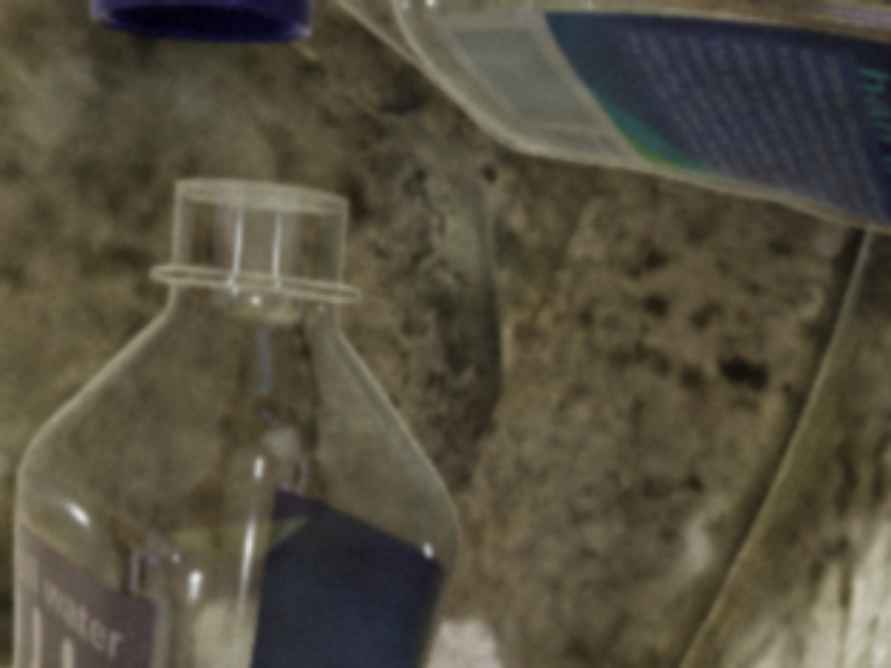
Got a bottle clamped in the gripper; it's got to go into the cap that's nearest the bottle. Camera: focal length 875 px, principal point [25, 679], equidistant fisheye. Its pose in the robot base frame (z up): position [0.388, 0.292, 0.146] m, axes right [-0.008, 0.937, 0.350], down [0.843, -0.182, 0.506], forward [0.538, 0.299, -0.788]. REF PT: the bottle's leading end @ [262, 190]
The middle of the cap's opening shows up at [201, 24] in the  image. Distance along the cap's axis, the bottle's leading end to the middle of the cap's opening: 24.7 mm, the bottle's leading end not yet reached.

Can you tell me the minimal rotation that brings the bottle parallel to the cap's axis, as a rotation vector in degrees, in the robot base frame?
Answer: [0, 5, 3]

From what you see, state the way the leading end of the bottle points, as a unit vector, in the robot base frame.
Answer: [-1.00, 0.06, -0.08]

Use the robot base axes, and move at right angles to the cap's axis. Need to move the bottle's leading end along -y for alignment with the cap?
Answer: yes

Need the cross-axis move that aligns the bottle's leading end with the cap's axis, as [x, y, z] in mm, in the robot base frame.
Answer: [0.0, -9.6, -3.2]

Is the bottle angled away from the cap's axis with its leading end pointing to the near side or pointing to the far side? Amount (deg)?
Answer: 6° to the far side

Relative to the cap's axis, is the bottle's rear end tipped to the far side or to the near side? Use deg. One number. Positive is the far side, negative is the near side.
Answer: -6

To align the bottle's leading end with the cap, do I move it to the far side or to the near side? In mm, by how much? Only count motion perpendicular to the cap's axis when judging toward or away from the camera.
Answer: Hard to tell from this view: somewhere between 11.0 mm to the near side and 1.0 mm to the near side. A closer look or another angle would help.

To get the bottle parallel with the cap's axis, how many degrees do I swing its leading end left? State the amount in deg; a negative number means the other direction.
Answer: 0

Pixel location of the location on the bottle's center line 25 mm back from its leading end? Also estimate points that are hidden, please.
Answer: [249, 352]

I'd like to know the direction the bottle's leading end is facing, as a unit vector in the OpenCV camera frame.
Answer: [0.03, -0.89, -0.46]

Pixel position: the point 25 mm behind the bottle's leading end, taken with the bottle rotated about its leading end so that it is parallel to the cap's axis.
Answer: [249, 350]

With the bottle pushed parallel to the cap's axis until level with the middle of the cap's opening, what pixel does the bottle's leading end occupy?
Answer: [270, 33]

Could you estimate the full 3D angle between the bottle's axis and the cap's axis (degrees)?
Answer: 6
